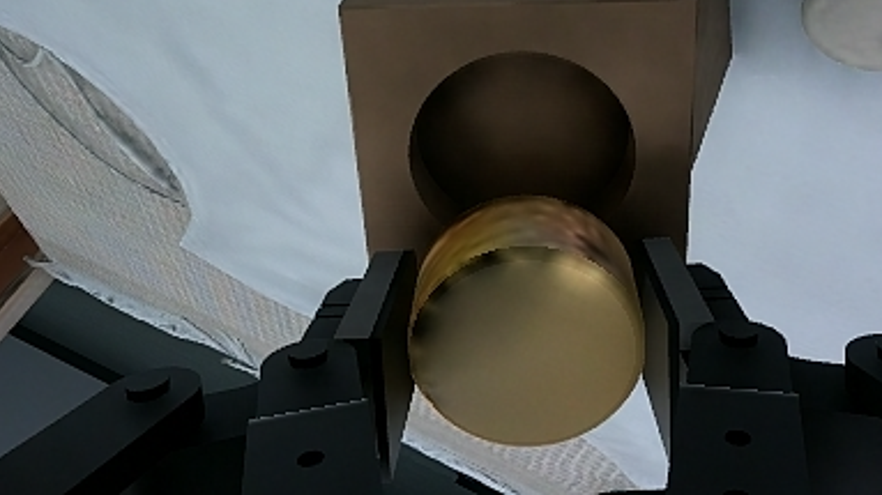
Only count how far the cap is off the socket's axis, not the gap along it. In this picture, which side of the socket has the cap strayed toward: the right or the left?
It has strayed toward the right.

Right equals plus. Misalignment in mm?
0.8 mm

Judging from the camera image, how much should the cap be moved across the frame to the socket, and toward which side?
0.8 mm toward the left

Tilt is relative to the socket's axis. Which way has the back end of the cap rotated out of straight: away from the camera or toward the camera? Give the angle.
Toward the camera, 3°

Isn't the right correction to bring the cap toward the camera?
Yes

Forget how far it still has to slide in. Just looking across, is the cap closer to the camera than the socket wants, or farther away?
farther away
